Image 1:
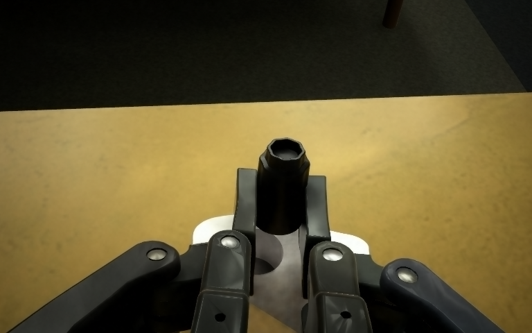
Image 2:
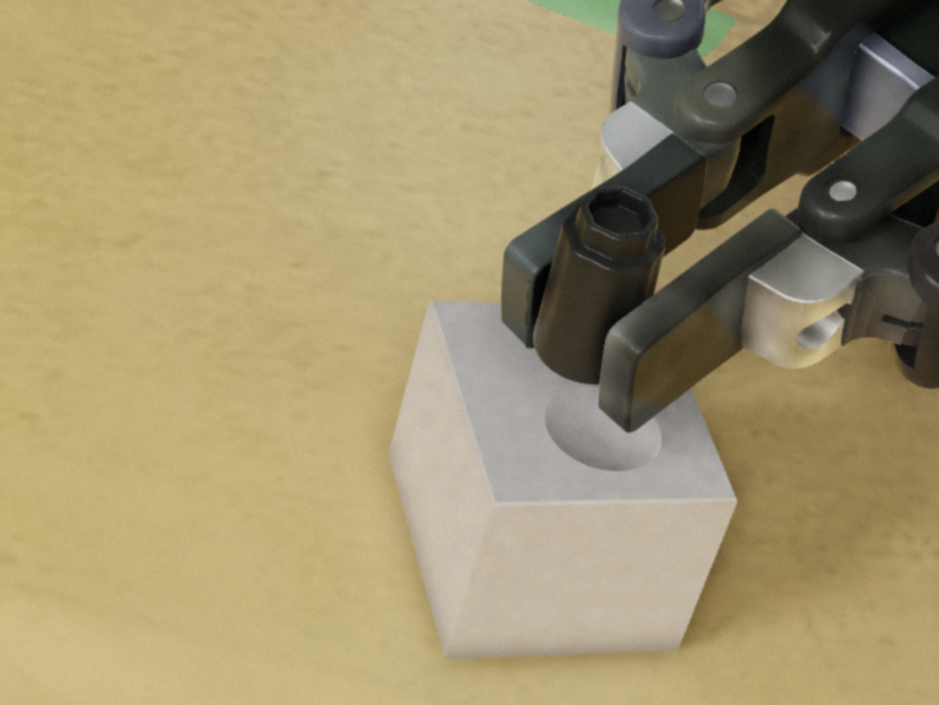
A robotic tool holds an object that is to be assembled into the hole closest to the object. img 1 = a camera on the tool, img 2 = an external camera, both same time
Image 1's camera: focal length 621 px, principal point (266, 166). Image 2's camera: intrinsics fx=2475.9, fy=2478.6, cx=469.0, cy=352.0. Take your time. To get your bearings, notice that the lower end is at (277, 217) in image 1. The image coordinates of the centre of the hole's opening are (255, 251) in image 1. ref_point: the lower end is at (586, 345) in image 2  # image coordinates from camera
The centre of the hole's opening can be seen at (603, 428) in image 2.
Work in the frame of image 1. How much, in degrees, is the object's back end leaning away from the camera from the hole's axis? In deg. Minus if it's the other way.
6

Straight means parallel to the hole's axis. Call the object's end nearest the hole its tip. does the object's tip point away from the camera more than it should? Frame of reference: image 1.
no

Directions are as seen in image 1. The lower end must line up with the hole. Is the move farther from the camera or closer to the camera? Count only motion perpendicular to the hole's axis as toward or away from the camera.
Closer

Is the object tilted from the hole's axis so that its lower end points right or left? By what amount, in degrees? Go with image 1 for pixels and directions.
Right, 1 degree
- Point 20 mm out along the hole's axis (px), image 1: (260, 214)
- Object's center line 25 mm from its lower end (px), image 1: (284, 159)
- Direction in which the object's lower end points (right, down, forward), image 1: [-0.08, 0.76, 0.65]
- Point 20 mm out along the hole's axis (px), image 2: (634, 336)
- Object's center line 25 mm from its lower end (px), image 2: (614, 231)
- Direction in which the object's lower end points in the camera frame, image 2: [-0.14, 0.68, 0.72]
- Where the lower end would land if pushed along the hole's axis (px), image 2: (563, 414)
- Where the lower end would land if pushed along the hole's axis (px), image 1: (272, 244)

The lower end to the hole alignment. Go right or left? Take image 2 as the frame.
Right

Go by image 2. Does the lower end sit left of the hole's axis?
Yes
